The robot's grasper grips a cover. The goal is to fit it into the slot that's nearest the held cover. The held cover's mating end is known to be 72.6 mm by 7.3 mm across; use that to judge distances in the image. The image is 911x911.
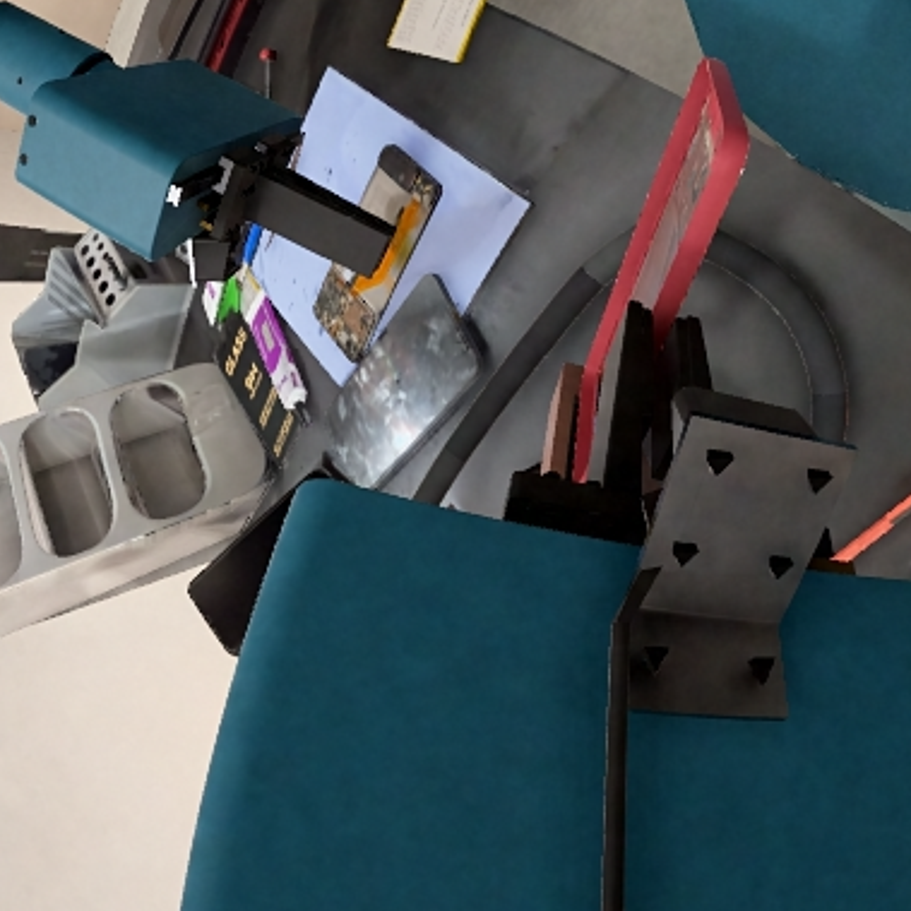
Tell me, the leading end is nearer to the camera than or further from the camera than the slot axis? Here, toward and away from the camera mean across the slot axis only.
further
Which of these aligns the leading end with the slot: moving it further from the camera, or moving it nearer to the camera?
nearer
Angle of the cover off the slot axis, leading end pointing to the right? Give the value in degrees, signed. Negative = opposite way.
-1
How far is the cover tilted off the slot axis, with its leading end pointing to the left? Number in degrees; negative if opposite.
1
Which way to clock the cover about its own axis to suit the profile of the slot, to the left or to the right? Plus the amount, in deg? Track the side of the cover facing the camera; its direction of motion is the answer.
left, 1°
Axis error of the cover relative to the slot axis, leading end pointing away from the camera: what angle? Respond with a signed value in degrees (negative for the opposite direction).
-1
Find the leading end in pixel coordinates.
(584, 437)
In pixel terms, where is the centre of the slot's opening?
(578, 473)
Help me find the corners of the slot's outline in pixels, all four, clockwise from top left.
(574, 403), (596, 408), (584, 555), (558, 550)
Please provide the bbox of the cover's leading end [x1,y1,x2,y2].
[570, 380, 597, 502]
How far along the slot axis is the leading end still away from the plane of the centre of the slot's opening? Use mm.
10.4 mm
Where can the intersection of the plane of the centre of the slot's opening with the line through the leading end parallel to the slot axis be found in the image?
(579, 452)
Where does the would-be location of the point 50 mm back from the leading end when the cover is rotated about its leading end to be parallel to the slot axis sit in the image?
(618, 350)
